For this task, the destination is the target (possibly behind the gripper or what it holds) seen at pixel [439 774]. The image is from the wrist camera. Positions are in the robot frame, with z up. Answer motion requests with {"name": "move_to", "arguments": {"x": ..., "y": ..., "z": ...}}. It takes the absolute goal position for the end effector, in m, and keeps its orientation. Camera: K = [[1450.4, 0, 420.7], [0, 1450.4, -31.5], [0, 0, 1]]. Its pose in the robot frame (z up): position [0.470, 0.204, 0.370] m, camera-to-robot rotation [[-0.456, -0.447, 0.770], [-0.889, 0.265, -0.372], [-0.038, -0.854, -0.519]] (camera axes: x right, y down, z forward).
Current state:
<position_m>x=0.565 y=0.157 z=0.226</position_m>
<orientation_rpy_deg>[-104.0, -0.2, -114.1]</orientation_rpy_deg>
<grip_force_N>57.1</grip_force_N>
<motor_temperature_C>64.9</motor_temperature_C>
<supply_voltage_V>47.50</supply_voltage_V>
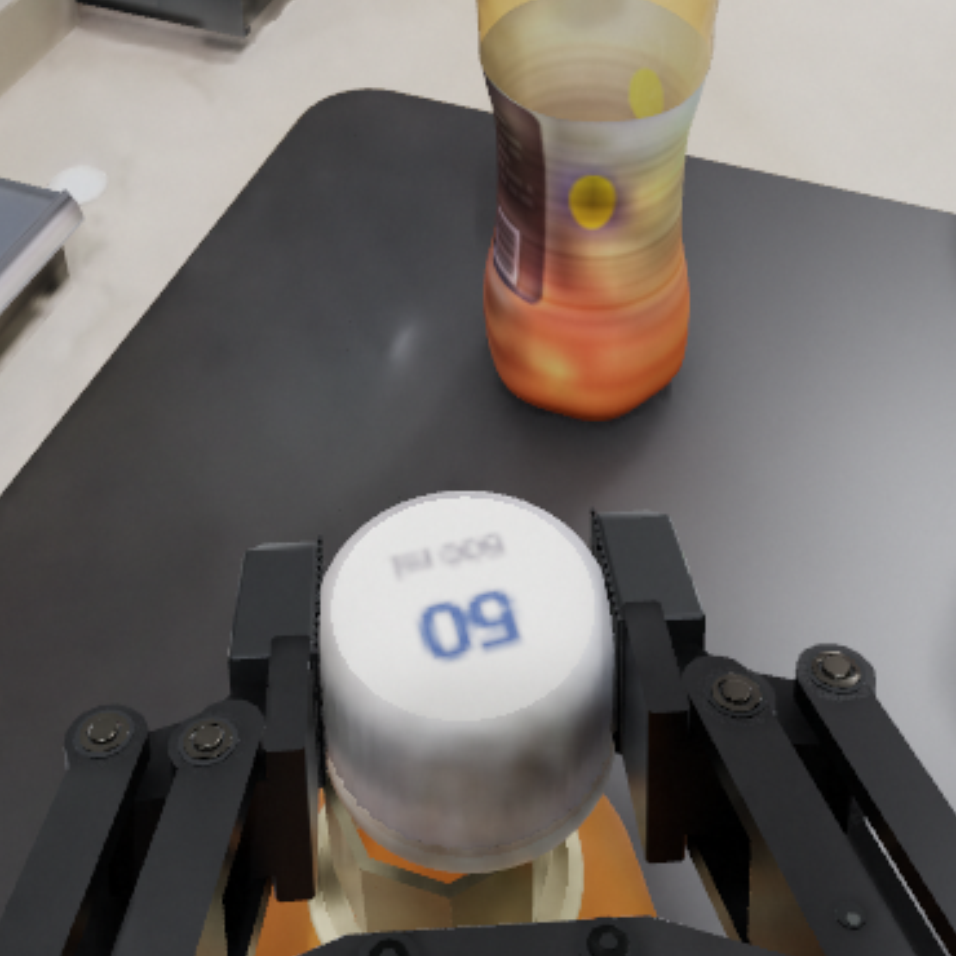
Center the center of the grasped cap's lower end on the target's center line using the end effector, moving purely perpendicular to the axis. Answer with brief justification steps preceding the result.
Now at x=0.565 y=0.157 z=0.226
Move by x=0.001 y=0.003 z=0.000
x: 0.565 + 0.001 = 0.566
y: 0.157 + 0.003 = 0.160
z: 0.226 + 0.000 = 0.226
=> {"name": "move_to", "arguments": {"x": 0.566, "y": 0.160, "z": 0.226}}
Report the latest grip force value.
57.1 N
